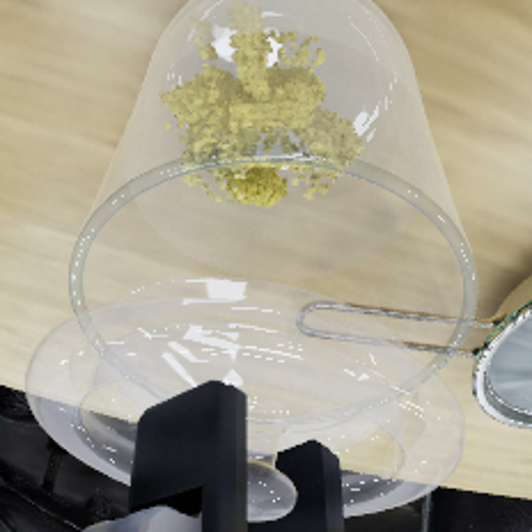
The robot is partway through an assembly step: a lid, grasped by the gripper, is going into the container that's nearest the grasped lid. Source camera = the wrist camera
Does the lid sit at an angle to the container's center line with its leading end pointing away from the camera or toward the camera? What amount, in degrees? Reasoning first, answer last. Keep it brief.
Leading end at (250, 376)
10 mm back along its center line: (243, 418)
If it were straight, that would be at (248, 416)
The difference has a component of 2.7 px away from the camera
At about 2.49 px/mm, that's 2.7 / 2.49 = 1.1 mm
Its tail end leans asin(1.1 / 10) = 6° that way, so its leading end points toward the camera
Answer: Toward, 6°
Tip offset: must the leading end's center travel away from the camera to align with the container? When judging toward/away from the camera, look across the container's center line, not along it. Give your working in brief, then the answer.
Leading end at (250, 376), container at (271, 320)
Gap along the axis ≈ 7.7 mm
Pushed straight in, it lands at (252, 347)
Its miss has a component of 27.5 px away from the camera
Scale that way ≈ 2.88 px/mm
Offset = 27.5 / 2.88 = 9.5 mm
Answer: No
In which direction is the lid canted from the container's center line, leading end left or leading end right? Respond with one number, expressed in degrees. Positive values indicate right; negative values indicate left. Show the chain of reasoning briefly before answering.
Leading end at (250, 376)
10 mm back along its center line: (243, 418)
If it were straight, that would be at (248, 416)
The difference has a component of 4.2 px left
At about 4.91 px/mm, that's 4.2 / 4.91 = 0.9 mm
Its tail end leans asin(0.9 / 10) = 5° that way, so its leading end points right
Answer: 5
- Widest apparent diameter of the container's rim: 386 px
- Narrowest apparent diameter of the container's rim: 253 px
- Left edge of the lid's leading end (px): (91, 351)
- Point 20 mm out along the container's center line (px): (267, 402)
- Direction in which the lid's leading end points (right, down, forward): [0.14, -0.76, 0.64]
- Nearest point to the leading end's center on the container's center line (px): (270, 350)
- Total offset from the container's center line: 10.2 mm
